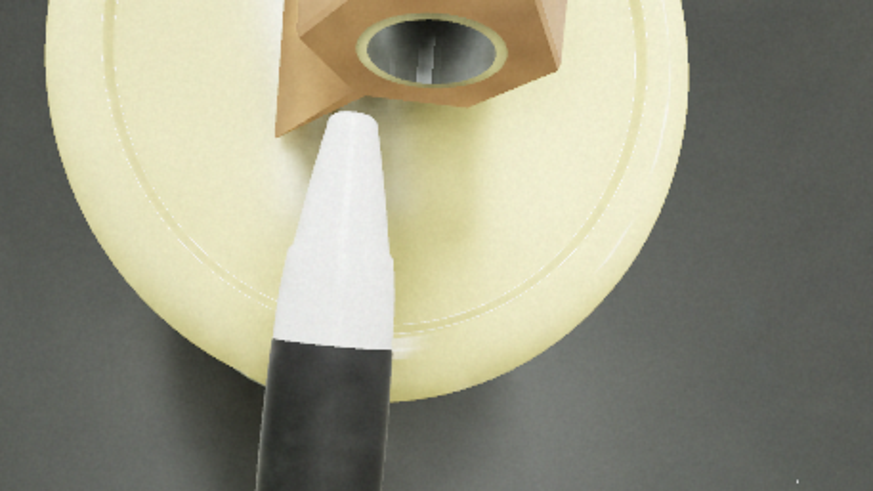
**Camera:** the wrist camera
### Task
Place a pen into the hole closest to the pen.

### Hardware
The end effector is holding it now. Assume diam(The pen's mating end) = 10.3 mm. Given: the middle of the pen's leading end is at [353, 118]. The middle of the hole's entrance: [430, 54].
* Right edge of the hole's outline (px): [495, 59]
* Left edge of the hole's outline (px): [366, 49]
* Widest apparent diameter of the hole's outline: 130 px
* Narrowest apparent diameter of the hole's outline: 64 px
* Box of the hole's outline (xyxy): [366, 19, 496, 83]
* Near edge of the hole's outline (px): [437, 19]
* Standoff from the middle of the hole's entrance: 6.9 mm
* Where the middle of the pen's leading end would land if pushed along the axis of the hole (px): [360, 32]
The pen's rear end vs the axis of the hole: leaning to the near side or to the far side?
Far side
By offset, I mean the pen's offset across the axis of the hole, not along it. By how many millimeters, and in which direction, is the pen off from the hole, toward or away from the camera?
2.7 mm toward the camera
